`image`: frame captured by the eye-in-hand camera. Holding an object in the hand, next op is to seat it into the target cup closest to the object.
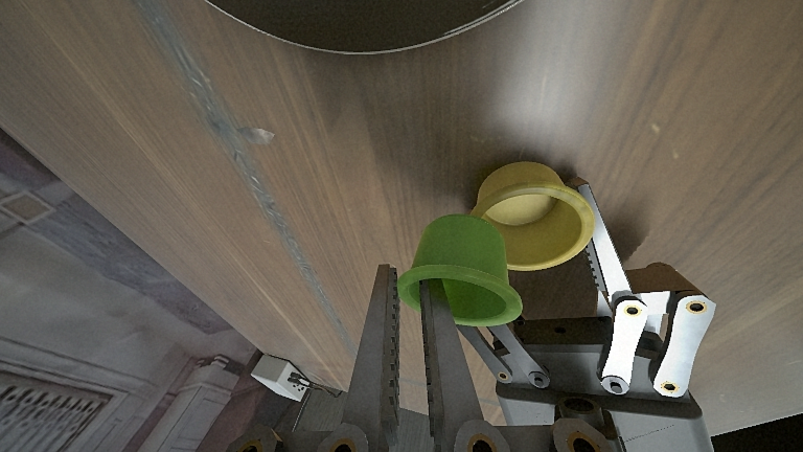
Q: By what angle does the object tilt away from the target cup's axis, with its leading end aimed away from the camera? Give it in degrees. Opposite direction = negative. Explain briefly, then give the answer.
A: If it were straight, the object would be seen about 43° from end-on
It's seen about 53° from end-on
Its rear end leans 53 - 43 = 10° further from the camera, so its leading end points nearer to the camera
Final answer: -10

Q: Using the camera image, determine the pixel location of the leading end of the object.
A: (461, 238)

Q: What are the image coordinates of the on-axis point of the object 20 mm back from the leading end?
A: (457, 273)

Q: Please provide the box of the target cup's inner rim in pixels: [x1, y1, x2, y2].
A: [475, 195, 582, 266]

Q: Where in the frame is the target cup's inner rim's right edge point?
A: (582, 233)

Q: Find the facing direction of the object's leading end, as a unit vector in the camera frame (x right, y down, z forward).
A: [0.24, -0.76, 0.60]

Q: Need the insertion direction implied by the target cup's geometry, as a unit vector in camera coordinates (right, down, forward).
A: [0.24, -0.65, 0.72]

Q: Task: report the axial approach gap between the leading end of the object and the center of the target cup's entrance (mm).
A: 4.6 mm

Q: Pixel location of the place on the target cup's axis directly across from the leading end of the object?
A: (526, 241)

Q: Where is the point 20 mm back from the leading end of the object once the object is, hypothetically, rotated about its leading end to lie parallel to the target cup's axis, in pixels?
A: (458, 269)

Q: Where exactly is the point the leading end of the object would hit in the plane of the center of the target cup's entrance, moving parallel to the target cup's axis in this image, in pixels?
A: (462, 232)
